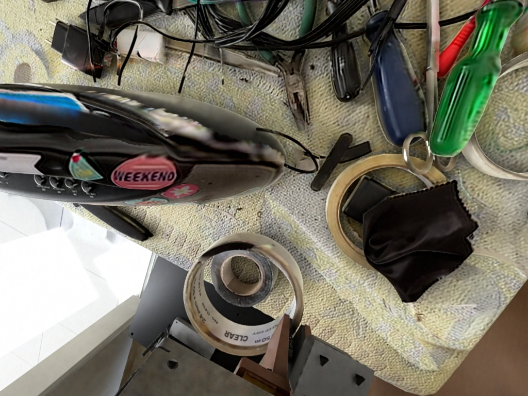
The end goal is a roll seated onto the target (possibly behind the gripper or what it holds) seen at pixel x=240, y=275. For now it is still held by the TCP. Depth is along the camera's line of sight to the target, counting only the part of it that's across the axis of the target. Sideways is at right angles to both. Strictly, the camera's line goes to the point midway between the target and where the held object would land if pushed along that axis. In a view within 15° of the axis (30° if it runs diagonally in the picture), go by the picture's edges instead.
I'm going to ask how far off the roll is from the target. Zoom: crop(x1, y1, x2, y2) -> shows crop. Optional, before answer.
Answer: crop(160, 190, 340, 370)
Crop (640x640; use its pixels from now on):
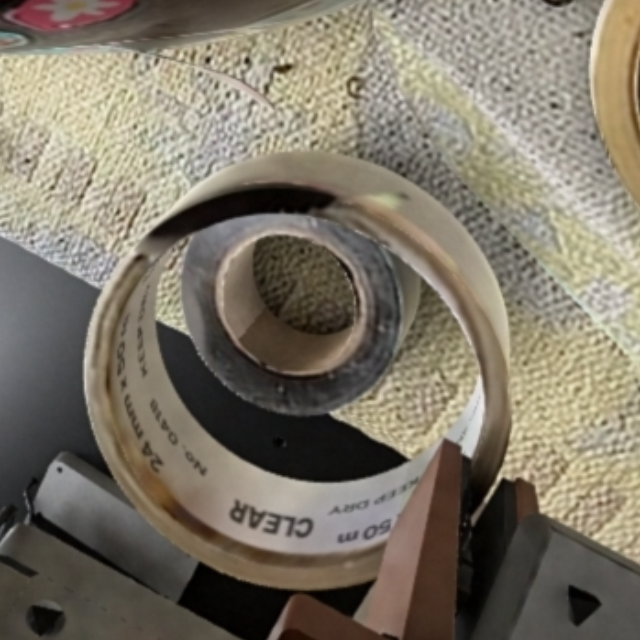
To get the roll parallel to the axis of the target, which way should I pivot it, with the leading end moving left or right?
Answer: Right
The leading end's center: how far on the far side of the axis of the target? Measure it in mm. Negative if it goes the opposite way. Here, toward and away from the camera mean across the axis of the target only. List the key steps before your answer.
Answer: Leading end at (316, 330), target at (287, 304)
Gap along the axis ≈ 30.9 mm
Pushed straight on, it lands at (349, 274)
Its miss has a component of 59.6 px closer to the camera
Scale that way ≈ 3.09 px/mm
Offset = 59.6 / 3.09 = 19.3 mm
So: -19.3
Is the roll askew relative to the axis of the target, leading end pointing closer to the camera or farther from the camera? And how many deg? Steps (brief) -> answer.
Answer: If it were straight, the roll would be seen about 34° from end-on
It's seen about 29° from end-on
Its tail end leans 34 - 29 = 5° closer to the camera, so its leading end points farther from the camera
So: Farther, 5 degrees
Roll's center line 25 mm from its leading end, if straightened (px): (282, 387)
